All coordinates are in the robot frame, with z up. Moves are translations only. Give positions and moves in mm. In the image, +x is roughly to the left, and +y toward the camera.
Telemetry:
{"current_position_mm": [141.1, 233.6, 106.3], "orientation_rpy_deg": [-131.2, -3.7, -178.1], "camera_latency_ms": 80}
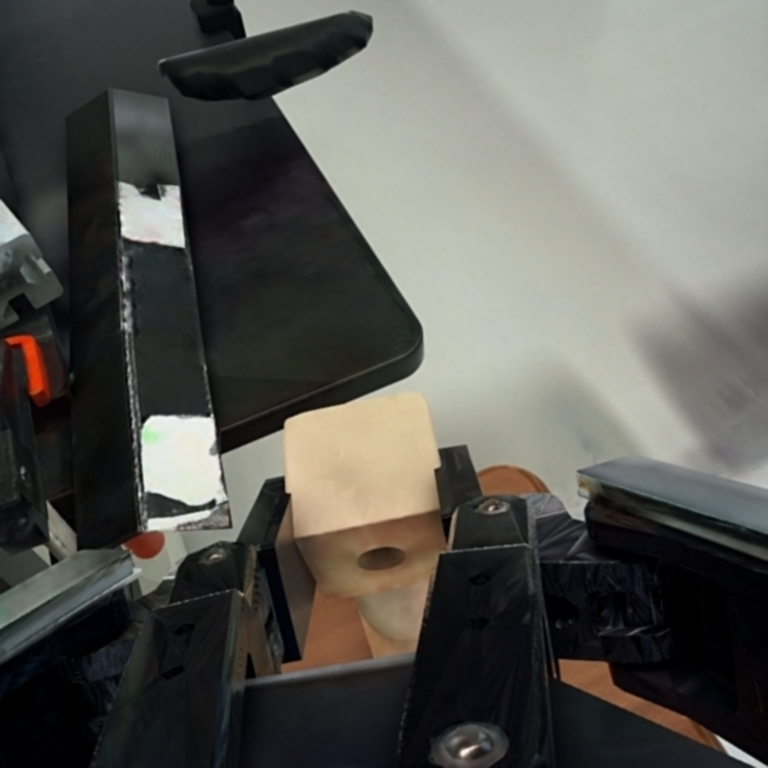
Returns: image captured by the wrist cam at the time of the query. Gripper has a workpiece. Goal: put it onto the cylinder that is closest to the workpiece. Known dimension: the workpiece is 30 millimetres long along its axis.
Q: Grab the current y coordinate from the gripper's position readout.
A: 233.6
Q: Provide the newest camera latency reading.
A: 80 ms
